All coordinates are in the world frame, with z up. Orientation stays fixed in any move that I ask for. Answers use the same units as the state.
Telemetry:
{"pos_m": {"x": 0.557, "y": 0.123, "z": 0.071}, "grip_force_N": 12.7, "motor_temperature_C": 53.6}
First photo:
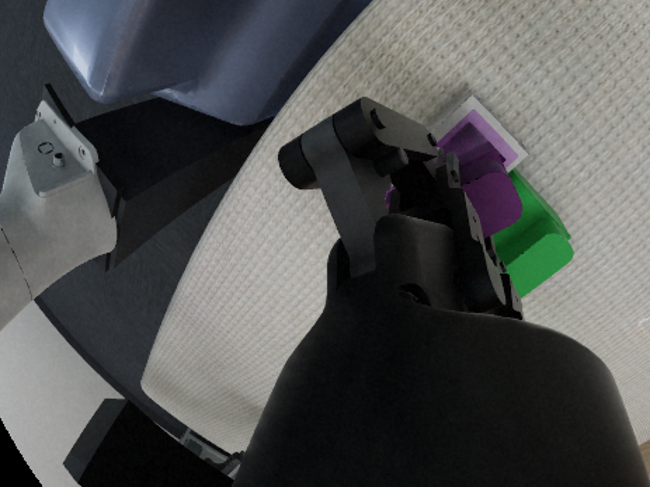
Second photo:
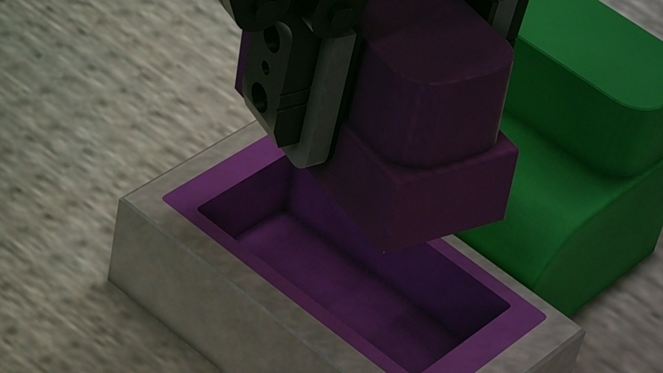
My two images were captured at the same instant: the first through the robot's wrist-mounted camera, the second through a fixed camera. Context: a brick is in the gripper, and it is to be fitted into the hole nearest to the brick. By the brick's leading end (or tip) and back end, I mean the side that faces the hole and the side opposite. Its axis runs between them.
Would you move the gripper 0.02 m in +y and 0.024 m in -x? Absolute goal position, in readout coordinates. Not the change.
{"x": 0.533, "y": 0.143, "z": 0.071}
